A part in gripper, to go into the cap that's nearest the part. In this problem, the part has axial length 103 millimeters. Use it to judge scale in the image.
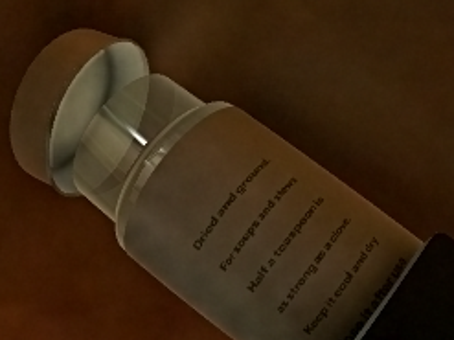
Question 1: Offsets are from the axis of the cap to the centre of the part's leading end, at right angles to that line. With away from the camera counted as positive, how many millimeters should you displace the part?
-6.7 mm
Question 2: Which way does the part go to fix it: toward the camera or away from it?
Toward the camera, 6.7 mm.
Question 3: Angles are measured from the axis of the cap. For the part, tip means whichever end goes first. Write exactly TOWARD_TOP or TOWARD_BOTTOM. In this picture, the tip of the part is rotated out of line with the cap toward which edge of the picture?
TOWARD_TOP
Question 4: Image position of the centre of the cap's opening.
[102, 119]
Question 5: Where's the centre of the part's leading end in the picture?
[126, 136]
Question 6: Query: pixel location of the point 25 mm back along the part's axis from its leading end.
[200, 194]
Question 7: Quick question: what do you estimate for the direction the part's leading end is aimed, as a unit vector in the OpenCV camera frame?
[-0.80, -0.60, 0.03]
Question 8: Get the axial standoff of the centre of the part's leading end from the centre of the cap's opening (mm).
4.7
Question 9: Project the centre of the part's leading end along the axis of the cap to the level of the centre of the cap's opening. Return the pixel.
[112, 130]
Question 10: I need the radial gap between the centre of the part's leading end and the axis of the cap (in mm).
6.8
